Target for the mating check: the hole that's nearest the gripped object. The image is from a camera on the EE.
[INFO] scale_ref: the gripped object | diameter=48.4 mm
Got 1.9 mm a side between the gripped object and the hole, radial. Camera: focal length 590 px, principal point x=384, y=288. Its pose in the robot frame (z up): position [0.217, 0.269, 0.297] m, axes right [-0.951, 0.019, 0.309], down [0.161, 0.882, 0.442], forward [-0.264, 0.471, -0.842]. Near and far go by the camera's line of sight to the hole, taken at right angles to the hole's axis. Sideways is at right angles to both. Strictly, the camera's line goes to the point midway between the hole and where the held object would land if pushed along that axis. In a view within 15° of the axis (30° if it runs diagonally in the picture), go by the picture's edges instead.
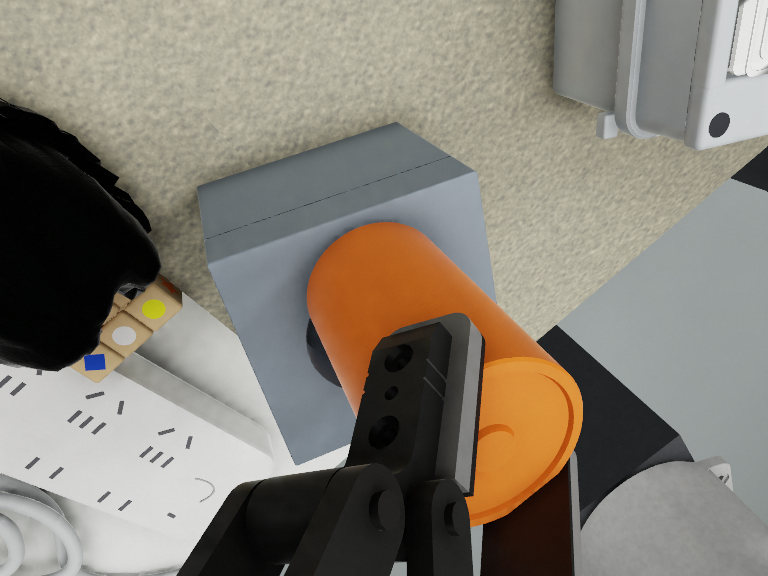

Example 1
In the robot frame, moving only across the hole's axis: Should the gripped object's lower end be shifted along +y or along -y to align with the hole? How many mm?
+y, 18 mm

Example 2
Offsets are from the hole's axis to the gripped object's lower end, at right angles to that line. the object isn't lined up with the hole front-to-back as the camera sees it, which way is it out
forward, toward the camera

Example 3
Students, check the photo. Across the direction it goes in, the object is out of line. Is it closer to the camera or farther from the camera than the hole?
Closer

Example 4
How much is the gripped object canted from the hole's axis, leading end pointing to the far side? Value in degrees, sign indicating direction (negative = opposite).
-1

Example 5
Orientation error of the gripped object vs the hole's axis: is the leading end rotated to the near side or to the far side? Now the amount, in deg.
near side, 1°

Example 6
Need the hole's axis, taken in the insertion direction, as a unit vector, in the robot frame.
[0.00, 0.00, -1.00]

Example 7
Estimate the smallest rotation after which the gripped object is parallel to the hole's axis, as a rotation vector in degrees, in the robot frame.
[0, 1, 0]

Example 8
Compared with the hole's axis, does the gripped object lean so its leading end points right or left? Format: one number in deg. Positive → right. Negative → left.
-1

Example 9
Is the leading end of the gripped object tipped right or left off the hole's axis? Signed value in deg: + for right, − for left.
-1
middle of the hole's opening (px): x=379, y=330
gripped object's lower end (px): x=376, y=288
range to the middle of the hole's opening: 21.1 cm
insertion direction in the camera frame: [-0.31, -0.44, 0.84]
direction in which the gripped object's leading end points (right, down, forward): [-0.33, -0.45, 0.83]
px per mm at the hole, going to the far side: 2.3
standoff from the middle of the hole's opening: 3 mm
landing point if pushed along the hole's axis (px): x=374, y=285
